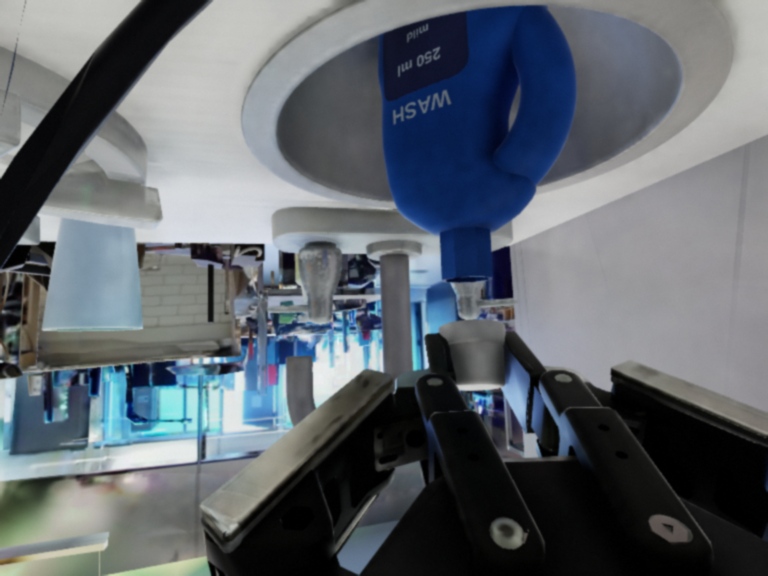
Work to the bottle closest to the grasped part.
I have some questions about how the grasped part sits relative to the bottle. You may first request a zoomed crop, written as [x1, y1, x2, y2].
[400, 260, 570, 430]
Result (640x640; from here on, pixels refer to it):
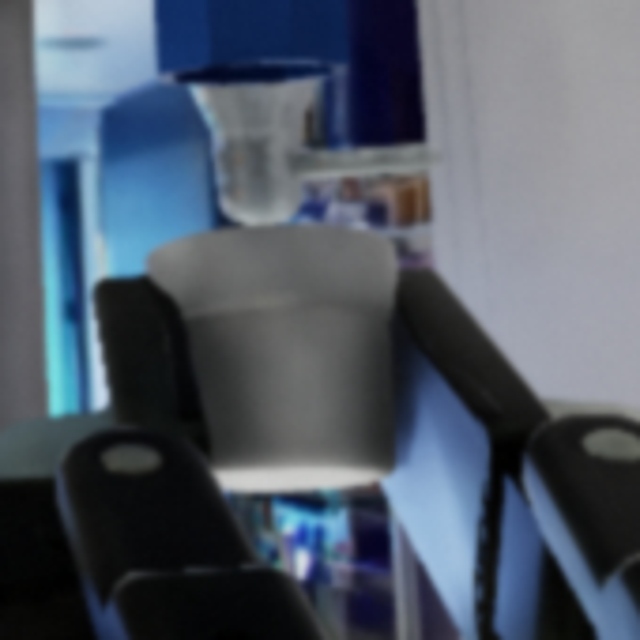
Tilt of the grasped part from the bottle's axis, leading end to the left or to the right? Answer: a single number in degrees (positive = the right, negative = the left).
-1
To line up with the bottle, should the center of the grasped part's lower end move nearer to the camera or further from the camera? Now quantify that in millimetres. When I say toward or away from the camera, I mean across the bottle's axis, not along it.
Can't tell exactly from this view: probably between 12.0 mm nearer and 2.0 mm further. A closer look or another angle would help.
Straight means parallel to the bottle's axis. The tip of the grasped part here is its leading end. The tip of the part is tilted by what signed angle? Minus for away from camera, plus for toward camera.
-13°
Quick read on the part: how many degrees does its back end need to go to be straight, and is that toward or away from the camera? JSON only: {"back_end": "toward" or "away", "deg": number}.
{"back_end": "away", "deg": 13}
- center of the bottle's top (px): (253, 75)
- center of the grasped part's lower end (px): (267, 254)
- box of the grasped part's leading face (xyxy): [144, 221, 393, 282]
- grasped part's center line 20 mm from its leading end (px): (282, 450)
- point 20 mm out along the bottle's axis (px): (264, 272)
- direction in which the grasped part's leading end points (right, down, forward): [-0.01, -0.94, 0.33]
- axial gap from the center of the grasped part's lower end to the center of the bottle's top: 18.1 mm
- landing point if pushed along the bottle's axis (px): (257, 81)
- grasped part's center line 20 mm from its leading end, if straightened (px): (279, 450)
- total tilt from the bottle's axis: 13 degrees
